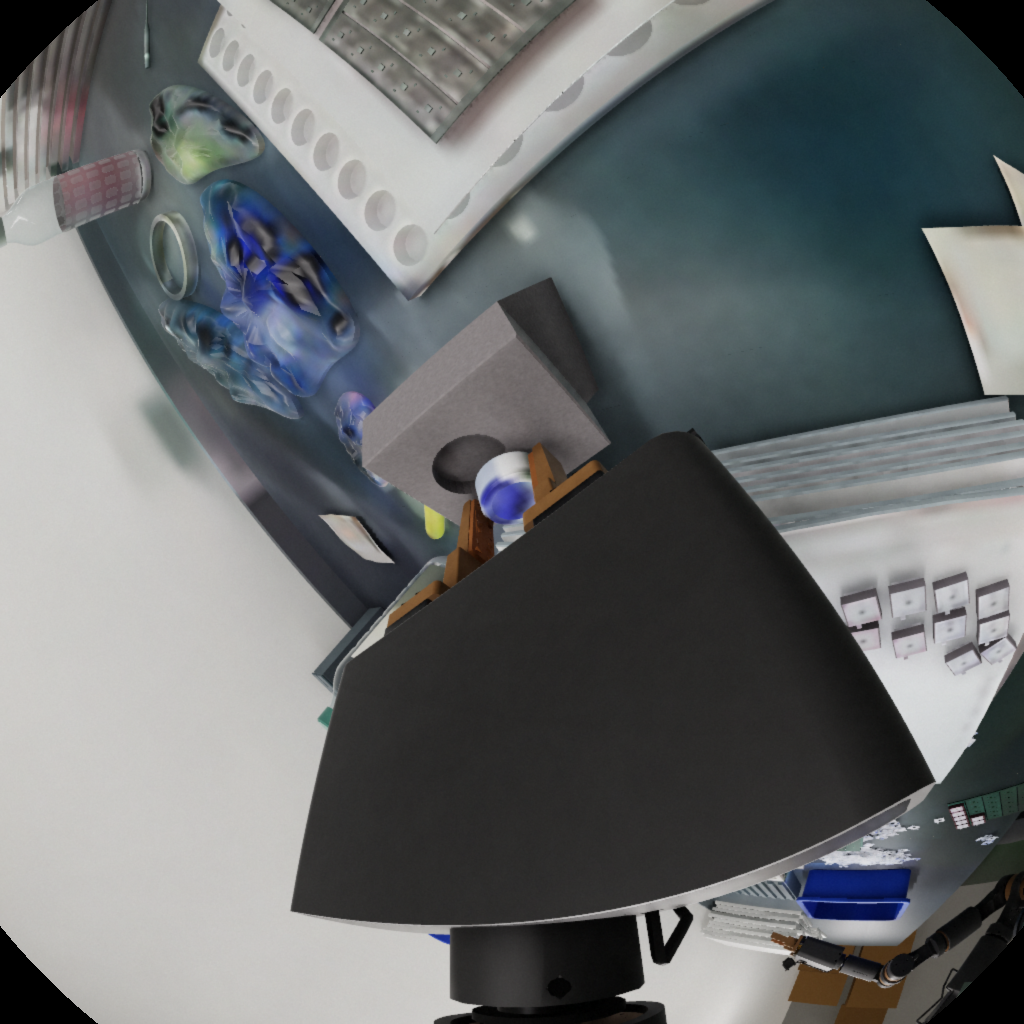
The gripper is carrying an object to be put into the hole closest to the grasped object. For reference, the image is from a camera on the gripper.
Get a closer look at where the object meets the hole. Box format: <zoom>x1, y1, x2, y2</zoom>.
<zoom>360, 350, 600, 590</zoom>
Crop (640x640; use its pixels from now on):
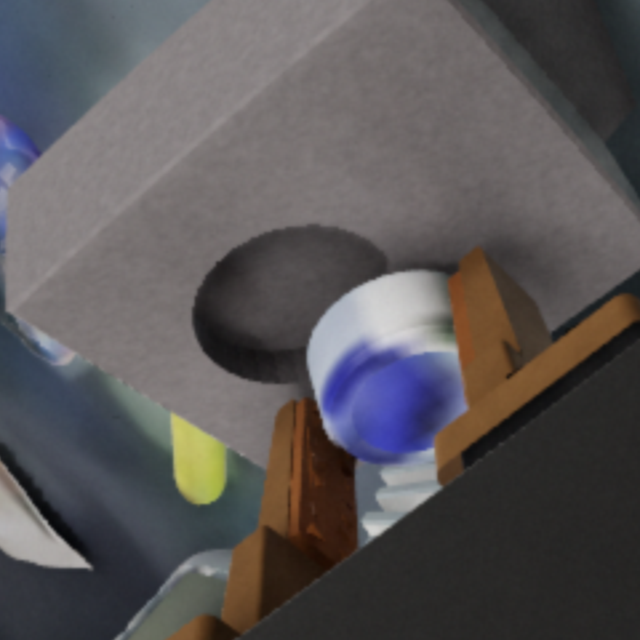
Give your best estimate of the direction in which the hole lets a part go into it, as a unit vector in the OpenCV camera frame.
[-0.24, -0.72, 0.65]
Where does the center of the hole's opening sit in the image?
(296, 308)
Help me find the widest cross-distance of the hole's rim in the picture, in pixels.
209
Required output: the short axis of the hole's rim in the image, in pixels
153
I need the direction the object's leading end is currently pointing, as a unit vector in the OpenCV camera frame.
[-0.24, -0.73, 0.64]
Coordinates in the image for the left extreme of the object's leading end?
(309, 373)
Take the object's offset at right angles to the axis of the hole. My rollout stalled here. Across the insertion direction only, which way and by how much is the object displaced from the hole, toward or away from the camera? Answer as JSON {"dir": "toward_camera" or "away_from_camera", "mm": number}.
{"dir": "away_from_camera", "mm": 12}
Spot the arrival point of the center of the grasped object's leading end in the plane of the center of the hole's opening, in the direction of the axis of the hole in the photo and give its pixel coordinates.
(397, 333)
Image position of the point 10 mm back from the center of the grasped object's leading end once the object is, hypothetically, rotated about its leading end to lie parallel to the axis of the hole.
(416, 388)
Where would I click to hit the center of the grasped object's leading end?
(401, 344)
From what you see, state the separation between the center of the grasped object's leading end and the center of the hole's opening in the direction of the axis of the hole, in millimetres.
3
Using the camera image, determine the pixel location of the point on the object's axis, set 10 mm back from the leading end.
(416, 388)
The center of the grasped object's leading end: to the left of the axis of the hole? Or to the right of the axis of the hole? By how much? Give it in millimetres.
14 mm right
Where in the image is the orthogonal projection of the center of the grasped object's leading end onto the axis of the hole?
(299, 320)
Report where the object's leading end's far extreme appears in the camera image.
(417, 405)
